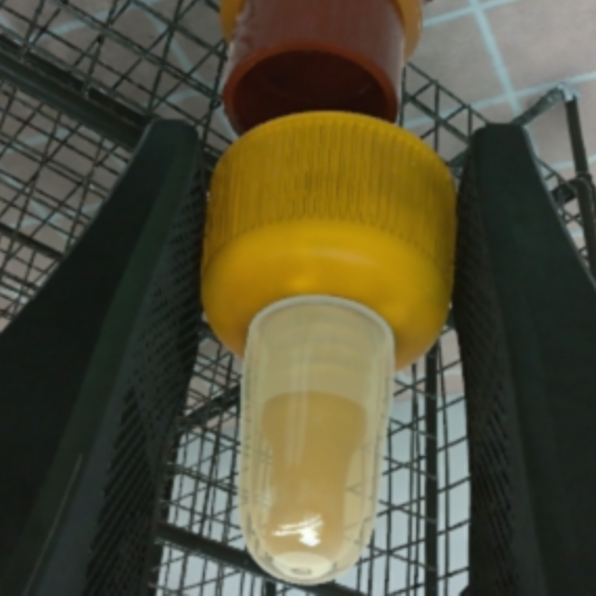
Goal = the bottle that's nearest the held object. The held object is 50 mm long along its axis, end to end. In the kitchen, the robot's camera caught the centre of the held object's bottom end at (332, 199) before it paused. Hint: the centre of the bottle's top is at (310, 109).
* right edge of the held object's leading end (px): (455, 210)
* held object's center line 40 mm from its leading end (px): (312, 484)
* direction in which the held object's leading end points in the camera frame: [0.09, -0.72, 0.69]
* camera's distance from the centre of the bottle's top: 13.2 cm
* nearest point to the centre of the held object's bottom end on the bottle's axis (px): (303, 174)
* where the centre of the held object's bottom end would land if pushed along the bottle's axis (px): (337, 135)
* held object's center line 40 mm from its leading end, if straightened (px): (310, 491)

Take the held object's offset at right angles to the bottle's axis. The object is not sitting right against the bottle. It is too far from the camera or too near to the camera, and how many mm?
Too far from the camera, by 4.6 mm.

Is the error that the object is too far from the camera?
Yes

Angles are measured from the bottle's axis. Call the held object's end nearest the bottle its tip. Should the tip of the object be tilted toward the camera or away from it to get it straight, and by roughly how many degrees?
Toward the camera, 2.3°

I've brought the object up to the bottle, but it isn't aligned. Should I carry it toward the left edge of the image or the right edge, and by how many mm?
The left edge, 4.1 mm

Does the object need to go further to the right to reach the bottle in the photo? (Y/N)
N
